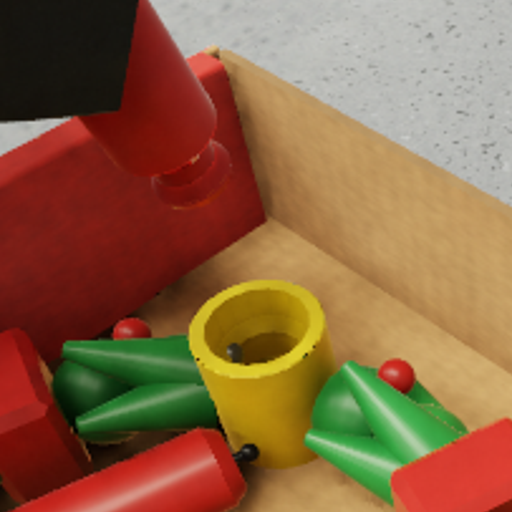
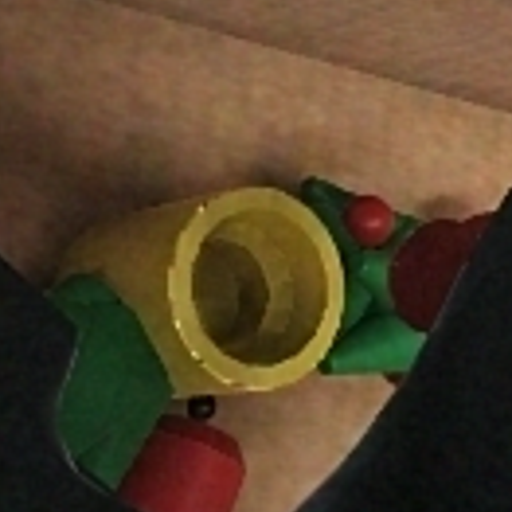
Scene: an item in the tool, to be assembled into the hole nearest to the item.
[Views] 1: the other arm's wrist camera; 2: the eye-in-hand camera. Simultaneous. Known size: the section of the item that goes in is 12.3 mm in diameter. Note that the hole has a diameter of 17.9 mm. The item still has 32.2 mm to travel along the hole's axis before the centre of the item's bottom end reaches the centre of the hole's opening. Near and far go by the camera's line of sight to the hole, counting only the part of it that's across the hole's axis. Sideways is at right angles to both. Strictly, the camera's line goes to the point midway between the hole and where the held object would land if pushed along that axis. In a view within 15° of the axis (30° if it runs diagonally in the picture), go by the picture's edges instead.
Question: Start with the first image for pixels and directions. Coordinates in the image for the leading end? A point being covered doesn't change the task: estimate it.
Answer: (197, 181)
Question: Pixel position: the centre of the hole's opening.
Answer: (257, 325)
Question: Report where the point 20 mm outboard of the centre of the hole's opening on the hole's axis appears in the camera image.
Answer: (228, 239)
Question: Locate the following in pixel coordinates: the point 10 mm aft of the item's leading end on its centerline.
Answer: (163, 133)
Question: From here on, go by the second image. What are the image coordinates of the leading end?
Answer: (430, 274)
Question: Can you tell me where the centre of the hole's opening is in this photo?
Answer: (261, 286)
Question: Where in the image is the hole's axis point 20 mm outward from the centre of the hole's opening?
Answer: (364, 269)
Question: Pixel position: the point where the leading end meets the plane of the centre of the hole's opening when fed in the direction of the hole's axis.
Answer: (258, 301)
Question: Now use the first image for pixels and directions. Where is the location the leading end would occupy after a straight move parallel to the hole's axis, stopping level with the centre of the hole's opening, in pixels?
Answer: (248, 330)
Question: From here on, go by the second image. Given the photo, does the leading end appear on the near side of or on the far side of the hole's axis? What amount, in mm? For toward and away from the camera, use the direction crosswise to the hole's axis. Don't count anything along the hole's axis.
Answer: 0.7 mm to the near side
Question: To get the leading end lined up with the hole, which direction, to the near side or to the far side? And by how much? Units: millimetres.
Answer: 0.7 mm to the far side
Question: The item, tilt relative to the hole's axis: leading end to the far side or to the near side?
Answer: far side
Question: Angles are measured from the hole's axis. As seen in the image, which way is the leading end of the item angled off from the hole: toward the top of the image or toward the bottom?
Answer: top
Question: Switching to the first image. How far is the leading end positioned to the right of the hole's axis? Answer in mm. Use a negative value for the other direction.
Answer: -1.7
